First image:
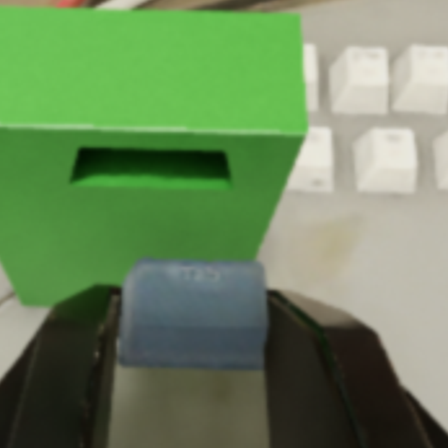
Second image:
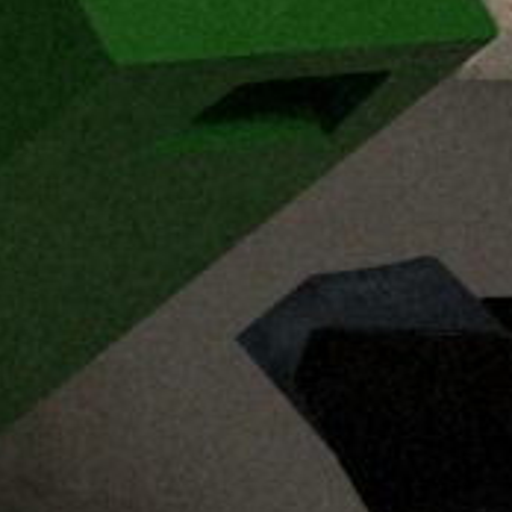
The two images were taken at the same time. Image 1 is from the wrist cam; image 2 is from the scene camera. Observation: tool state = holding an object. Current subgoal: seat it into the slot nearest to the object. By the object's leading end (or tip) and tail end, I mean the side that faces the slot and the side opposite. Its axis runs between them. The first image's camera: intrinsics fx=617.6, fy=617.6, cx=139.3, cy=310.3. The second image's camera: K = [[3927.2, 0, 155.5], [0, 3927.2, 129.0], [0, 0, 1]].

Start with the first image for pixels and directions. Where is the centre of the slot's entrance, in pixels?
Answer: (151, 169)

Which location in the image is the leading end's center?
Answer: (197, 269)

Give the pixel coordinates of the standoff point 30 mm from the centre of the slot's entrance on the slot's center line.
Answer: (146, 329)

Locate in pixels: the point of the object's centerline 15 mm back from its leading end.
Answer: (199, 341)

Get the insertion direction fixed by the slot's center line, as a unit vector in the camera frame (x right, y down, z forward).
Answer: [0.04, -0.94, 0.34]

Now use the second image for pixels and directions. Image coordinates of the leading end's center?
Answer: (341, 289)

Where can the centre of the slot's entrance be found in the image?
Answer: (277, 111)

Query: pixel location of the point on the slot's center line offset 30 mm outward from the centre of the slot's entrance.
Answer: (432, 385)

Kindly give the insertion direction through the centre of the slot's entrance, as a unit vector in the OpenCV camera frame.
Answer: [-0.46, -0.84, 0.29]

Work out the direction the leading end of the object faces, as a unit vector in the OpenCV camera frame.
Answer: [-0.59, -0.71, 0.38]

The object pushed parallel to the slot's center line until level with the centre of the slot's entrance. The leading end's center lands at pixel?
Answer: (268, 158)

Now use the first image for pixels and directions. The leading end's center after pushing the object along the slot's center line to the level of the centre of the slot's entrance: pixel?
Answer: (197, 197)

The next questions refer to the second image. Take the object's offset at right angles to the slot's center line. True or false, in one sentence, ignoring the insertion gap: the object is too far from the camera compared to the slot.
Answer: True, it is too far from the camera.

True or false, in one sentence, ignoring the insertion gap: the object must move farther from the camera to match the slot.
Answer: False, it must not move farther from the camera.

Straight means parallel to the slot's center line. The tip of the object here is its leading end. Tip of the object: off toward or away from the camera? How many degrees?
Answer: Away, 5.9°

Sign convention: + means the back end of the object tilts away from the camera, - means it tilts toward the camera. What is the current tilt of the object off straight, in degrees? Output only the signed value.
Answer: -5.9

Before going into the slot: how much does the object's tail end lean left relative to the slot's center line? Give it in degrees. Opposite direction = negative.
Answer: -10.3

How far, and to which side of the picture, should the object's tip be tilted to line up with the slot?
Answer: 10.3° to the right
